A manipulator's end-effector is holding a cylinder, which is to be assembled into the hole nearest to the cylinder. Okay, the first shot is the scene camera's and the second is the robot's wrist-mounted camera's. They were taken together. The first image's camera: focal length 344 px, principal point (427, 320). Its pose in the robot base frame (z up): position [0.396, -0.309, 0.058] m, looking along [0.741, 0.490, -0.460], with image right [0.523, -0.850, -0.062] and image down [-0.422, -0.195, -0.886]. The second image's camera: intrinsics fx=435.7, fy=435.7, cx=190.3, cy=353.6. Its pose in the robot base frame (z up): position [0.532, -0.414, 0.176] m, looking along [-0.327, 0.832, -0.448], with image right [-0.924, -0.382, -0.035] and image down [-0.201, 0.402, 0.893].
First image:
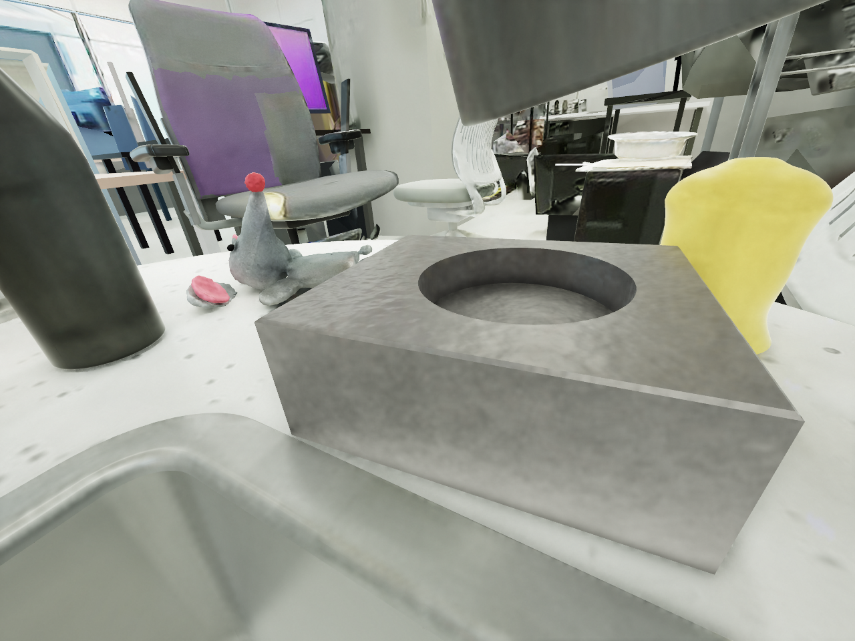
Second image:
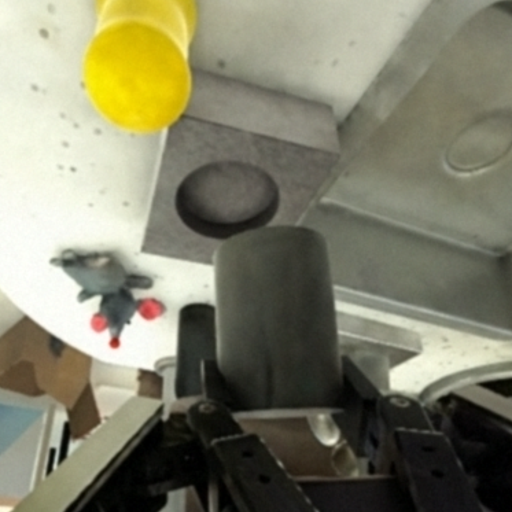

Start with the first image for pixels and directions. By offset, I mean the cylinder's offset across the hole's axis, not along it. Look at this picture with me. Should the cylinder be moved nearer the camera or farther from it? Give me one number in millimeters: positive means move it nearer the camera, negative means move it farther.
-13.7 mm
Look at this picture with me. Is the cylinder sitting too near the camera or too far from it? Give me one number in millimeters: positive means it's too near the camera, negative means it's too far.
+13.7 mm
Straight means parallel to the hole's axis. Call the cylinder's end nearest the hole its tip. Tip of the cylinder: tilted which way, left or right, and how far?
13° to the right
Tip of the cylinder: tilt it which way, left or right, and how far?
13° to the left
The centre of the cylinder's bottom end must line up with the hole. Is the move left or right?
left
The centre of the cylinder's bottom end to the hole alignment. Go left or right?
left
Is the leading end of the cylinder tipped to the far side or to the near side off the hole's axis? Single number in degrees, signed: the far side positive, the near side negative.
+6
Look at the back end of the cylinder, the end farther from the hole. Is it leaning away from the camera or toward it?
Toward it
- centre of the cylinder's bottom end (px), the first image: (621, 69)
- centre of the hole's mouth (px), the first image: (519, 276)
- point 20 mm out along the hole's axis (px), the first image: (525, 180)
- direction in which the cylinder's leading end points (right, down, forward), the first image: [0.31, 0.83, 0.46]
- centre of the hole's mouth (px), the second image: (226, 204)
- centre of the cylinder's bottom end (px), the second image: (269, 252)
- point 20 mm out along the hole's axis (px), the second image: (226, 239)
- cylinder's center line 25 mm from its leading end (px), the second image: (274, 315)
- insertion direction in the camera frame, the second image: [0.04, -0.89, 0.45]
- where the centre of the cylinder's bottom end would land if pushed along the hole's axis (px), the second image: (265, 187)
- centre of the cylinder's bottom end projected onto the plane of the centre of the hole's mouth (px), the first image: (582, 306)
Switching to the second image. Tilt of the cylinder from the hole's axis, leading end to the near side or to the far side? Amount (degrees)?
15° to the near side
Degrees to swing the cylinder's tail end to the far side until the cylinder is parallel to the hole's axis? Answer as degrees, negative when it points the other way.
-15
